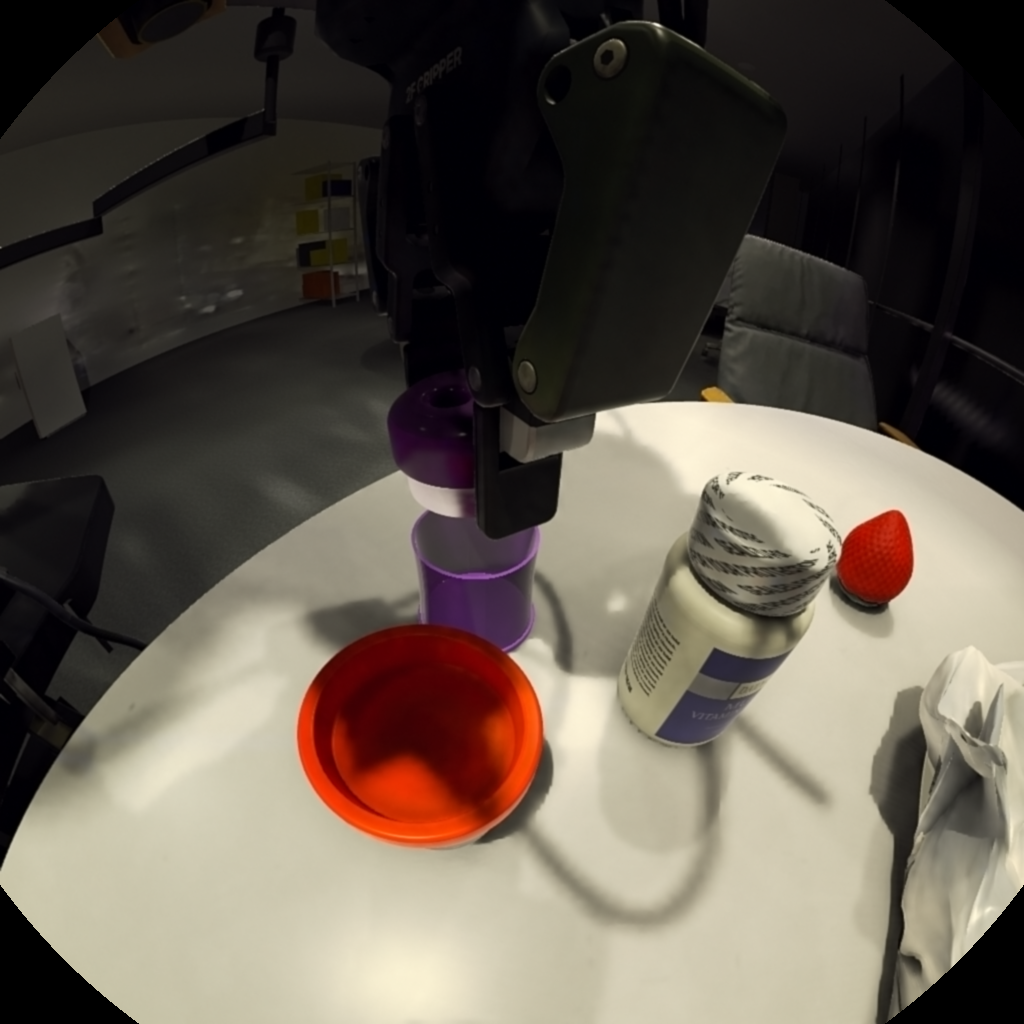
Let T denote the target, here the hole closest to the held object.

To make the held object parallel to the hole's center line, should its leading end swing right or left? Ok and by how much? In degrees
left, 4.3°

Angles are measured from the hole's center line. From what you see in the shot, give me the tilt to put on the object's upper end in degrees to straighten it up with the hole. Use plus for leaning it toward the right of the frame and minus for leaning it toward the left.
4.3°

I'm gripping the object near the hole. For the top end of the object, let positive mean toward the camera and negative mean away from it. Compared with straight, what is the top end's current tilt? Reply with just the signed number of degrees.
2.2

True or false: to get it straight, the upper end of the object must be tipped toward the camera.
False

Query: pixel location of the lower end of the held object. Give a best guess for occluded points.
(474, 475)

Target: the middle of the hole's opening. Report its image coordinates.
(475, 532)

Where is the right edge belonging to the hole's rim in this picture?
(536, 532)

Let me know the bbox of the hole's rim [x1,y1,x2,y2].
[414, 497, 536, 576]

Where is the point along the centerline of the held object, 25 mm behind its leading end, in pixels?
(467, 400)

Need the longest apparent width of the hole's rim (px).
122 px

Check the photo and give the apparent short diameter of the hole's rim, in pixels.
78 px

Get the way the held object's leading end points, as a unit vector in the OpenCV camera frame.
[0.02, 0.77, 0.64]

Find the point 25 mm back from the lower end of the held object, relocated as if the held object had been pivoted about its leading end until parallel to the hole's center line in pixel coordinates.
(474, 399)

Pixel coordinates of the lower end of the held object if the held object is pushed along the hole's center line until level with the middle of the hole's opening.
(474, 533)

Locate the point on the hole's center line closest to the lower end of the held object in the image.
(475, 474)

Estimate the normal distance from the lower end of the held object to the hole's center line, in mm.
0.5 mm
